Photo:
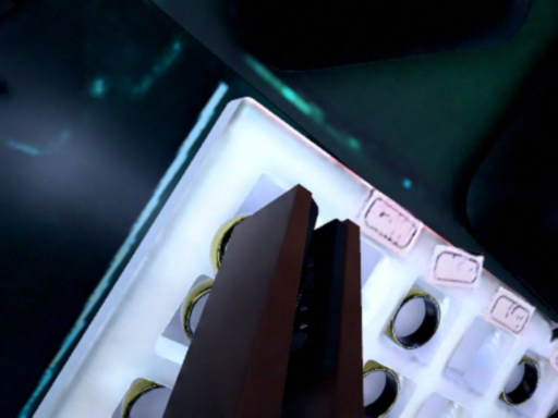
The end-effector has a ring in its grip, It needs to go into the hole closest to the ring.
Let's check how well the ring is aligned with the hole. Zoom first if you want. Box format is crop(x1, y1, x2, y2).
crop(70, 90, 360, 380)
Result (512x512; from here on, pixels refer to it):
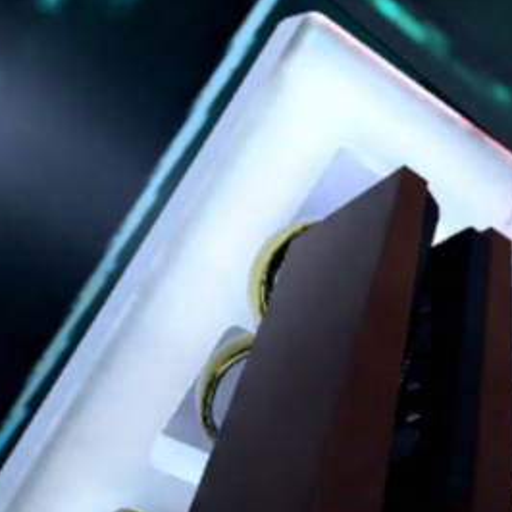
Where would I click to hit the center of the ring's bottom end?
(312, 286)
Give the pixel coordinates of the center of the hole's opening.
(363, 247)
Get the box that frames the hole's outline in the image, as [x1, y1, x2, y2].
[256, 140, 460, 347]
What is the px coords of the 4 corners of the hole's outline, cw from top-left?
(341, 140), (460, 219), (383, 347), (256, 278)
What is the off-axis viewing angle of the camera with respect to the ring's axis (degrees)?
24.9
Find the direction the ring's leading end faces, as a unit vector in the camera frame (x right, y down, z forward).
[-0.46, -0.06, 0.89]
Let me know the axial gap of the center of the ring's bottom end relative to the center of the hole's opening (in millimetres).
3.9
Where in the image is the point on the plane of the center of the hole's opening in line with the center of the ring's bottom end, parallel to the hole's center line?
(306, 280)
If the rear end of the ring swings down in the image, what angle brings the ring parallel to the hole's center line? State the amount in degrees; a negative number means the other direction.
6.0
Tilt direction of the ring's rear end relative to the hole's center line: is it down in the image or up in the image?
Up
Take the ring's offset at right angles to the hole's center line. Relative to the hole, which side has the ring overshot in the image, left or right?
Left
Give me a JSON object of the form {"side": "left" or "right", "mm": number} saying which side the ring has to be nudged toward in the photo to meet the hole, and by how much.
{"side": "right", "mm": 10.3}
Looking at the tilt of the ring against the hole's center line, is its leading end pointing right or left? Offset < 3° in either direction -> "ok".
Left
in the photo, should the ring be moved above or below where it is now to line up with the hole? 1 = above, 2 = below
1
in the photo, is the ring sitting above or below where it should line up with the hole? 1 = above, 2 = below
2
